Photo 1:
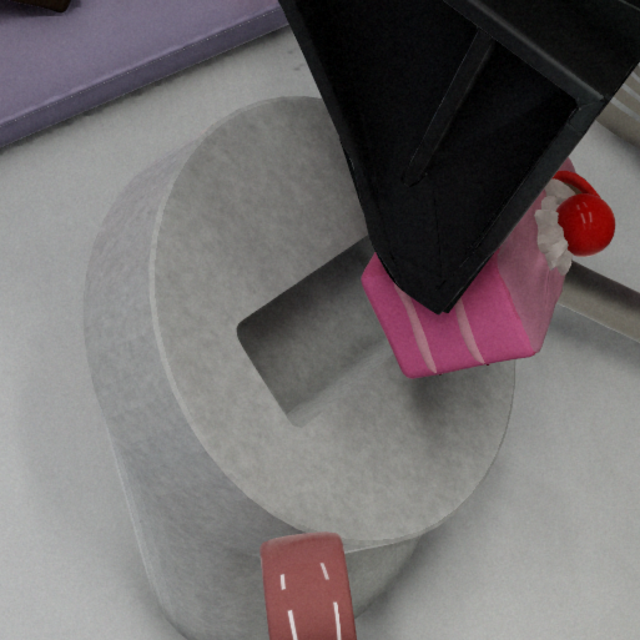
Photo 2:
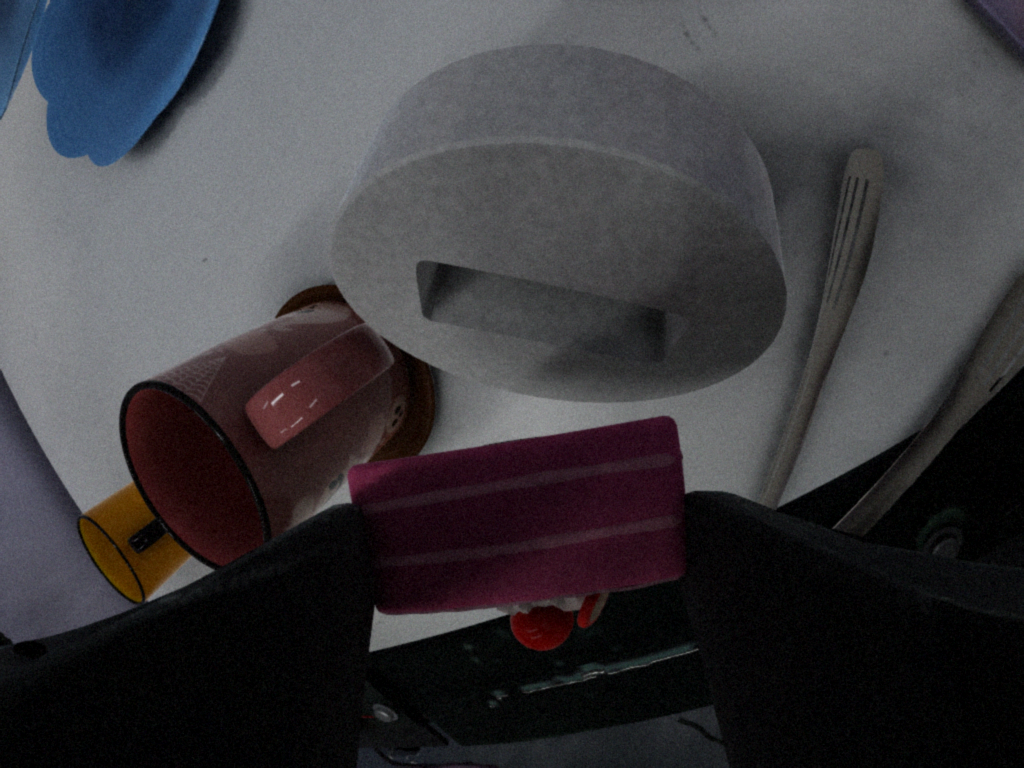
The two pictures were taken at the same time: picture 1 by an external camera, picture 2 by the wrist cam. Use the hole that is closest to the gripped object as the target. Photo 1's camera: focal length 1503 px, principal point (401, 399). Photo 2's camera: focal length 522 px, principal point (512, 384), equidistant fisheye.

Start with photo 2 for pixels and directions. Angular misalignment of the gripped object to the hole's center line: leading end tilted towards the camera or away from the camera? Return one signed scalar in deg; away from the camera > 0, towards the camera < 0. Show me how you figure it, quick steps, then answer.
If it were straight, the gripped object would be seen about 74° from end-on
It's seen about 88° from end-on
Its back end leans 88 - 74 = 14° away from the camera, so its leading end points towards the camera
Final answer: -14
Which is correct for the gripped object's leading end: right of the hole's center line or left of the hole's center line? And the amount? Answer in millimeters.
left, 3.2 mm
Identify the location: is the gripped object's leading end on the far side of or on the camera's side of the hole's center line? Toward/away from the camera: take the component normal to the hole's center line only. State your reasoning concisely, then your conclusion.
Photo 2: leading end at (516, 440), hole at (550, 317)
Photo 1: leading end at (418, 256), hole at (351, 315)
Let g be the gap along the axis, d the offset away from photo 2's camera, and s the offset to the right in photo 2
s ≈ -3.2 mm
In photo 2 it looks 27.4 mm out along the axis: 0.87 g + 0.5 d + 0.01 s = 27.4
In photo 1 it looks -7.2 mm across the axis (down is positive): 0.96 d - 0.28 s = -7.2
Solving: g = 36.4 mm, d = -8.4 mm
Final answer: camera's side
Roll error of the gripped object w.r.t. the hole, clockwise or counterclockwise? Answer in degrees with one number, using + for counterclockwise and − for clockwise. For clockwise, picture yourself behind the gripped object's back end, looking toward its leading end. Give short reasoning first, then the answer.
Across its leading end, its midline runs from (370, 460) to (668, 416)
Matched to the hole, that would run from (363, 460) to (661, 419)
So it's rolled about 10° counterclockwise
Final answer: 10
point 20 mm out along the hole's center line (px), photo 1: (400, 296)
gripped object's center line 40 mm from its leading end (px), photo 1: (575, 217)
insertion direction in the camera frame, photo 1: [-0.64, 0.20, 0.74]
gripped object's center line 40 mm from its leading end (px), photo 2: (541, 617)
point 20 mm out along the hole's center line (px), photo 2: (539, 387)
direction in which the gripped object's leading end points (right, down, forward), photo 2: [-0.14, -0.98, 0.15]
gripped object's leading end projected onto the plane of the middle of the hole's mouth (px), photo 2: (540, 298)
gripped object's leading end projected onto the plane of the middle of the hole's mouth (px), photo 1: (326, 295)
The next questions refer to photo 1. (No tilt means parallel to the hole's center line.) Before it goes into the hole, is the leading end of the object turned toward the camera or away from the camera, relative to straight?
toward
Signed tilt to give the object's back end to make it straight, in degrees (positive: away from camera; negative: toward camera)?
-21°
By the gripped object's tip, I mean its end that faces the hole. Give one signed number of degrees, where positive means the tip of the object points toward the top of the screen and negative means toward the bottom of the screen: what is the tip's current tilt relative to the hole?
8
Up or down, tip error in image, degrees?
Up 8°
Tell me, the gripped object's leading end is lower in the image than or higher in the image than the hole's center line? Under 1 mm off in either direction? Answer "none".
higher
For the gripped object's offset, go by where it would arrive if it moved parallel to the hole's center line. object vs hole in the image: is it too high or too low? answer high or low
high
